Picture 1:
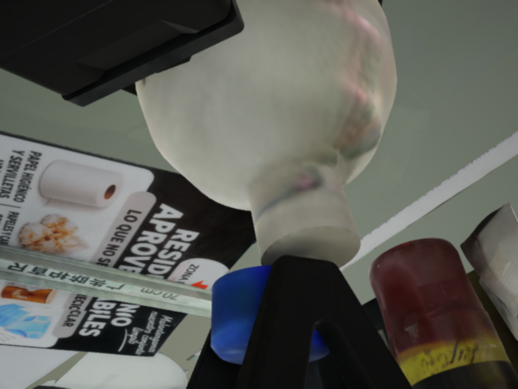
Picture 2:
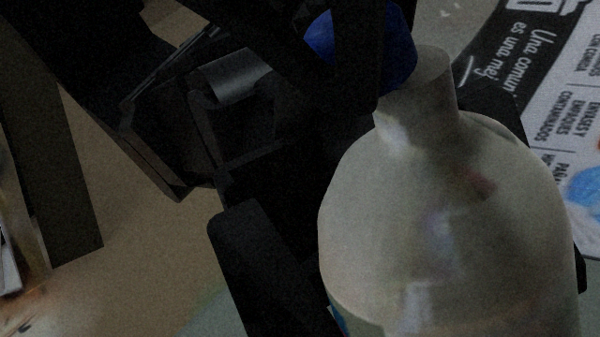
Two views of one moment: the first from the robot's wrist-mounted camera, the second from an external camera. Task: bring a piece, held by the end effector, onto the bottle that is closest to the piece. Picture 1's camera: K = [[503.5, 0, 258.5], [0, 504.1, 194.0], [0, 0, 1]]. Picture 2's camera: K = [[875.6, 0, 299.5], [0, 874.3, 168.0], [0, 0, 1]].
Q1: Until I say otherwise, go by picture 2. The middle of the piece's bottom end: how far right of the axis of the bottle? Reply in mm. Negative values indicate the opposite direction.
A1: -10.4
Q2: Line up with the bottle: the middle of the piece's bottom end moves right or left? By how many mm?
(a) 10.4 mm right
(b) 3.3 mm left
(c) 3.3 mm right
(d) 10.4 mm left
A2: a
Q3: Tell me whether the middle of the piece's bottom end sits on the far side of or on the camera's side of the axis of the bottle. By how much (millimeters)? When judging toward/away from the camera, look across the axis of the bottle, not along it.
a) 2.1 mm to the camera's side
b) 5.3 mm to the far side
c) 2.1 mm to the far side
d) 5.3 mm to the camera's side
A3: d
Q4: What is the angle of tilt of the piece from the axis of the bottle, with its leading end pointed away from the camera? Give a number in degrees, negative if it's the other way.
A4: 5.8
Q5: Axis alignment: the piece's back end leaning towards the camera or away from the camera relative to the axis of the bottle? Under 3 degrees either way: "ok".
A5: Towards
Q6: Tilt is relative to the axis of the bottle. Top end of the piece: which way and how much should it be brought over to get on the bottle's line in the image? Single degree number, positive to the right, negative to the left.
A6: 8.0°
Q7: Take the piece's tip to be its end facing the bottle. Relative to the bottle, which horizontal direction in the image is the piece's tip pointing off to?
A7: Right
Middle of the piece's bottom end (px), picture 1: [271, 288]
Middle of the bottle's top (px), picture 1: [311, 254]
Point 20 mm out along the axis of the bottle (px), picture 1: [332, 334]
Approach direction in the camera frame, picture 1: [-0.16, -0.79, 0.60]
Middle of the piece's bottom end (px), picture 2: [367, 70]
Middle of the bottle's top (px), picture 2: [405, 66]
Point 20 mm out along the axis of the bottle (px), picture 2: [392, 1]
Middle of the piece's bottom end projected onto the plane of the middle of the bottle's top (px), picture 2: [370, 84]
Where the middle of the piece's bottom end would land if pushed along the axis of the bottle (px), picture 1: [268, 272]
